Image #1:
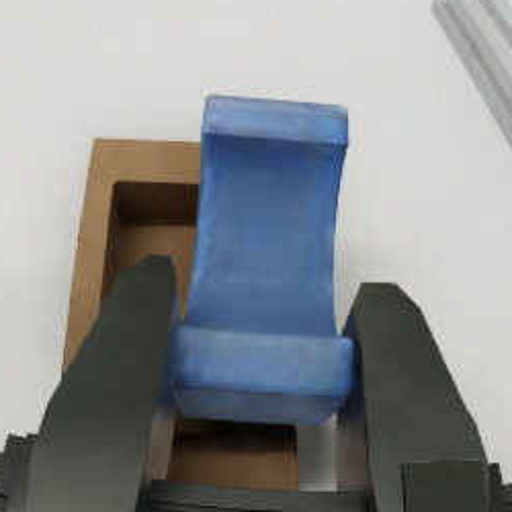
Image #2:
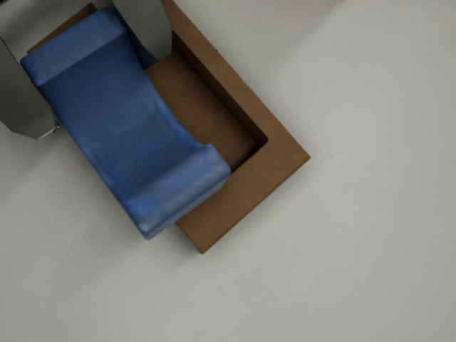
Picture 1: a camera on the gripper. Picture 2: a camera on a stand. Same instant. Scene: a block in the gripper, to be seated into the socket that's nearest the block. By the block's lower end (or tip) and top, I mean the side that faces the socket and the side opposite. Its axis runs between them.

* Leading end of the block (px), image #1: (260, 288)
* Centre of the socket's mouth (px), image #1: (169, 297)
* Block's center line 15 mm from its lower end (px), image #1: (265, 261)
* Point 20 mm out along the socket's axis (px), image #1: (166, 256)
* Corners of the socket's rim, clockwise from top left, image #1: (113, 180), (237, 184), (242, 434), (89, 428)
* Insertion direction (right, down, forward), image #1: [-0.10, 0.66, 0.74]
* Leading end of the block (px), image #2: (130, 139)
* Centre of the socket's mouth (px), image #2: (175, 100)
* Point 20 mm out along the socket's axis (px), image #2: (176, 84)
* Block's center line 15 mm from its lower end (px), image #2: (127, 127)
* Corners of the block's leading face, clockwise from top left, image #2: (37, 91), (114, 42), (222, 187), (147, 242)
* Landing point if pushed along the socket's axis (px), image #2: (131, 141)
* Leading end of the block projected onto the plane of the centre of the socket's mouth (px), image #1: (259, 295)
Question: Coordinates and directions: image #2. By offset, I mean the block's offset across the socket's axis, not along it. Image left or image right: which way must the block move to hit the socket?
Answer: Image right
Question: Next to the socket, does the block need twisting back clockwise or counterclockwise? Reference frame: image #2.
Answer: counterclockwise
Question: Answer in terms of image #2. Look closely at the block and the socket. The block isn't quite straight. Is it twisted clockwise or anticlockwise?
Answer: clockwise
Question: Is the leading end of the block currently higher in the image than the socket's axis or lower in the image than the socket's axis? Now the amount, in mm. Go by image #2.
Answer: 14 mm lower
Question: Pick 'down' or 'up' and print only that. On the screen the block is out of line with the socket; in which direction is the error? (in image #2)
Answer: down
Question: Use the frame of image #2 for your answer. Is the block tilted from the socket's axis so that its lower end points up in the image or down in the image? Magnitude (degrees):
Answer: 3° down
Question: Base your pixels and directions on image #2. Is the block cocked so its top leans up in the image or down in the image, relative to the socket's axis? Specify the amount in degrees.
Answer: 3° up
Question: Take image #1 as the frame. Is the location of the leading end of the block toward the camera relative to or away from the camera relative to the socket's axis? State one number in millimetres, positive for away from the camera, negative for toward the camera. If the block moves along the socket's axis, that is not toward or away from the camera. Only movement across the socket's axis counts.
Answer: 2
